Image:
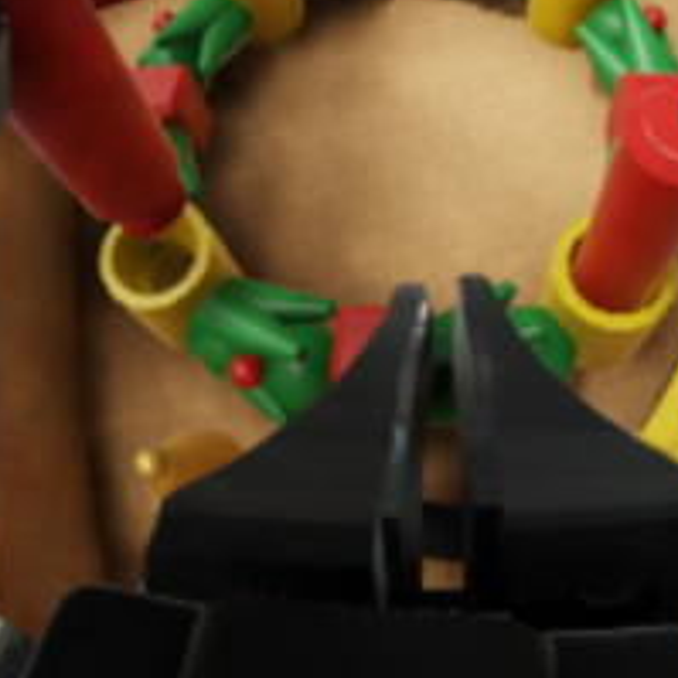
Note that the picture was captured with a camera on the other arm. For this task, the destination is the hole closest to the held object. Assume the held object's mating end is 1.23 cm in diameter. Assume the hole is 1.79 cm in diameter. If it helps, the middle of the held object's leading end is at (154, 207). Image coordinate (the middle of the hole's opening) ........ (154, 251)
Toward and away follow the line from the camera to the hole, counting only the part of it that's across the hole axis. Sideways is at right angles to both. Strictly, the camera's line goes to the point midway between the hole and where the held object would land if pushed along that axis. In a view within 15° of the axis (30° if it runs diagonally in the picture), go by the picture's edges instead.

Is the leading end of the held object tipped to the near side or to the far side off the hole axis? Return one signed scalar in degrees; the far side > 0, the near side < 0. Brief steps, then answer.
Leading end at (154, 207)
30 mm back along its center line: (71, 94)
If it were straight, that would be at (72, 90)
The difference has a component of 1.9 px to the near side
At about 5.26 px/mm, that's 1.9 / 5.26 = 0.4 mm
Its top leans asin(0.4 / 30) = 1° that way, so its leading end points to the far side
Final answer: 1
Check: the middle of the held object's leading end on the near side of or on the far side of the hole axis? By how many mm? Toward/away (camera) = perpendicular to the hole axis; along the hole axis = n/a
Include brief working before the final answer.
Leading end at (154, 207), hole at (154, 251)
Gap along the axis ≈ 24.7 mm
Pushed straight in, it lands at (202, 270)
Its miss has a component of 46.1 px to the near side
Scale that way ≈ 4.44 px/mm
Offset = 46.1 / 4.44 = 10.4 mm
Final answer: 10.4 mm to the near side
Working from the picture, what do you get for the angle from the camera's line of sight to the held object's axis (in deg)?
36
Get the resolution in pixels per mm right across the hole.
5.0
